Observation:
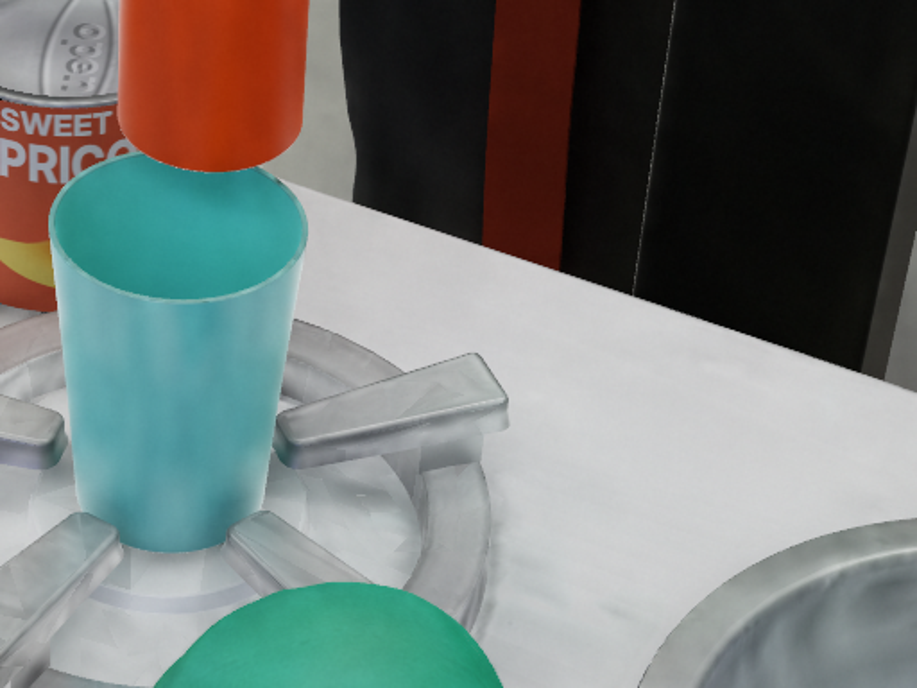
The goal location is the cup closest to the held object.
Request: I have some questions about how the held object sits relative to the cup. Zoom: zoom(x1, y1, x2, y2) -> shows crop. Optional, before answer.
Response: zoom(0, 0, 460, 460)
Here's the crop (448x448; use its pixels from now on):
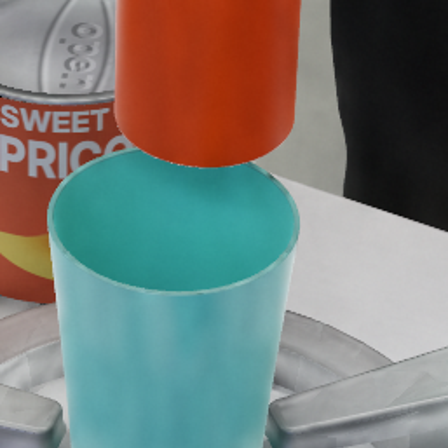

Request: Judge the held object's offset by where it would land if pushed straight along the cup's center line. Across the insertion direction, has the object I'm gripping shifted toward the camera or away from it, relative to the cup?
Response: It has shifted away from the camera.

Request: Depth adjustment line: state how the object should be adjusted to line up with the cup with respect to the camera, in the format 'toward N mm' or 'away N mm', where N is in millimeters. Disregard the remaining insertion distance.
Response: toward 13 mm
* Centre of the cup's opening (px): (174, 216)
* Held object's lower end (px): (204, 116)
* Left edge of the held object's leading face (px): (114, 112)
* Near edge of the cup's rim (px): (171, 291)
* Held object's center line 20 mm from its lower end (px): (207, 30)
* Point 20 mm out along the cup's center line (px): (177, 131)
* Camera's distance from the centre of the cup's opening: 55.9 cm
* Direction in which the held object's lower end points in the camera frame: [-0.08, 0.77, 0.64]
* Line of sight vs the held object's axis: 55 degrees
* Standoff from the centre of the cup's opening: 15 mm
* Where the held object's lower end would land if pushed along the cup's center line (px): (202, 178)
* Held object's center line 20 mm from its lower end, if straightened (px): (208, 29)
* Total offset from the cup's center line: 14 mm
